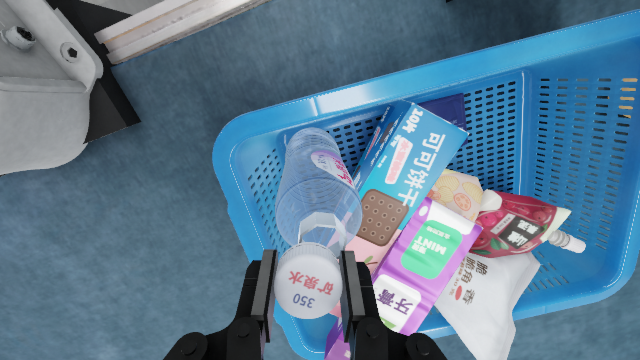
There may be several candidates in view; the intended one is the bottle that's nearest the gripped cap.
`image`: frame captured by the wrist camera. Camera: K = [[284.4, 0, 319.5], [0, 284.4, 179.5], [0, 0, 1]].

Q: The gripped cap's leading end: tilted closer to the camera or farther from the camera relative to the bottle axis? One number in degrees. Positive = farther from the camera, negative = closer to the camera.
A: 15

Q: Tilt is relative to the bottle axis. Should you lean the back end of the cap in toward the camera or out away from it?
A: away

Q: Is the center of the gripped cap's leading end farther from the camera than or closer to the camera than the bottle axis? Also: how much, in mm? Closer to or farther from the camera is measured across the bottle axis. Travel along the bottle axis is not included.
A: 9.9 mm farther

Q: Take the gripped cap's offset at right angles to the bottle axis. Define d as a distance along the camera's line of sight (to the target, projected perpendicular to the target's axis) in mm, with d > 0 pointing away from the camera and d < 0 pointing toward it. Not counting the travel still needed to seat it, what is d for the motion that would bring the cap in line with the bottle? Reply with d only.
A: -9.9

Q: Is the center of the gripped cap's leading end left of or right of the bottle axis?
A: Left

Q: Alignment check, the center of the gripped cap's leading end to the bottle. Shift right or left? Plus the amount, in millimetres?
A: 8.3 mm right

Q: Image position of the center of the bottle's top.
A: (322, 245)

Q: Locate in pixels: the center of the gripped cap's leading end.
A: (308, 272)

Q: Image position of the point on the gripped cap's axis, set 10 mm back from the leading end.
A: (308, 281)

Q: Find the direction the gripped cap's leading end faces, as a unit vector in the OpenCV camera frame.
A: [-0.04, -0.12, 0.99]

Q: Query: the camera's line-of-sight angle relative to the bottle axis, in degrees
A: 36

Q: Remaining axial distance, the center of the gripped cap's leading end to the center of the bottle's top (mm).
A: 8.7 mm

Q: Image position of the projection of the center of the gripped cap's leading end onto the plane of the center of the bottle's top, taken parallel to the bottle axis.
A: (308, 261)

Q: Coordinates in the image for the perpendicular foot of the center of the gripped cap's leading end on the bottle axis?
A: (323, 255)

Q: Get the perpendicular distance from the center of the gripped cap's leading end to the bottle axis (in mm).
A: 12.9
